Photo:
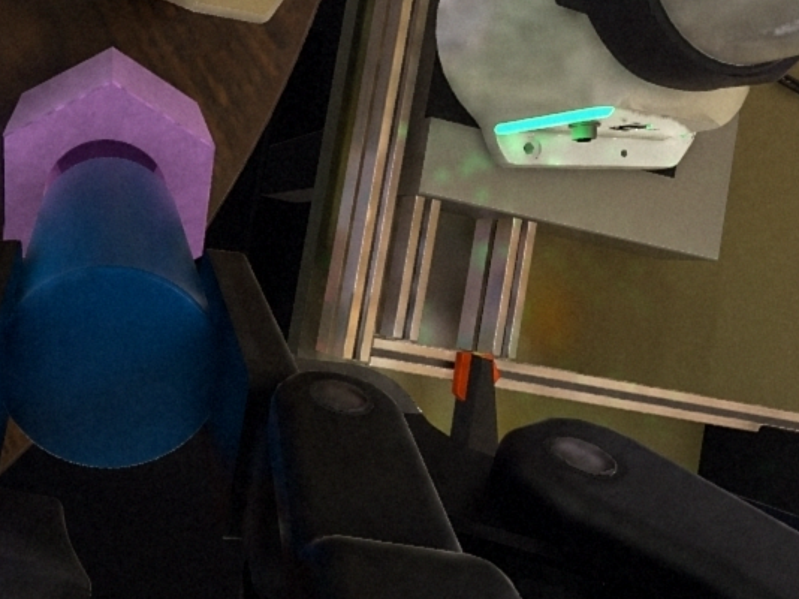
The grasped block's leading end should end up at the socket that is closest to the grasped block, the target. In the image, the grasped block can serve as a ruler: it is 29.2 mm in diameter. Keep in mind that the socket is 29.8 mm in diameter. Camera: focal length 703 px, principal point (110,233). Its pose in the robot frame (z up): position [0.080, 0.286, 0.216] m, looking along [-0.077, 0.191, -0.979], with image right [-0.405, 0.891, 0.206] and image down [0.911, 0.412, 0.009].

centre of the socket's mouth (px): (105,199)
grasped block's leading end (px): (108,225)
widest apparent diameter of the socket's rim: 124 px
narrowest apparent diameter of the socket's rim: 114 px
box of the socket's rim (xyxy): [43, 139, 168, 254]
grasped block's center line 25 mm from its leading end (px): (108,270)
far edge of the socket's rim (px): (104,254)
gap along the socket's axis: 23.4 mm
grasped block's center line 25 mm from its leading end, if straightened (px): (107,284)
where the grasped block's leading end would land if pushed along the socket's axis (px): (109,184)
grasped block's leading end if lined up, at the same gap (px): (104,242)

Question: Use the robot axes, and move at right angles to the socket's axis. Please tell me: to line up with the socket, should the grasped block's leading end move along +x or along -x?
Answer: +x

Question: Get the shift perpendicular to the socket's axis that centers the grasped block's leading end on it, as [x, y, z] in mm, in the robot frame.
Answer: [3.4, 1.1, -1.7]

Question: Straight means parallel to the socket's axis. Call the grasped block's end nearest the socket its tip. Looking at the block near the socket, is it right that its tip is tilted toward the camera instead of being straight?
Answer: No

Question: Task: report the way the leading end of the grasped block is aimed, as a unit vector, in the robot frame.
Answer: [-0.37, 0.04, -0.93]

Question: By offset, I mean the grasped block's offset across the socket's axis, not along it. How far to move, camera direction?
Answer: 3.9 mm away from the camera.

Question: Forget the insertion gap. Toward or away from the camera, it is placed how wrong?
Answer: Too much toward the camera

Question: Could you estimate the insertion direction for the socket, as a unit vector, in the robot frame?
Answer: [-0.46, 0.00, -0.89]
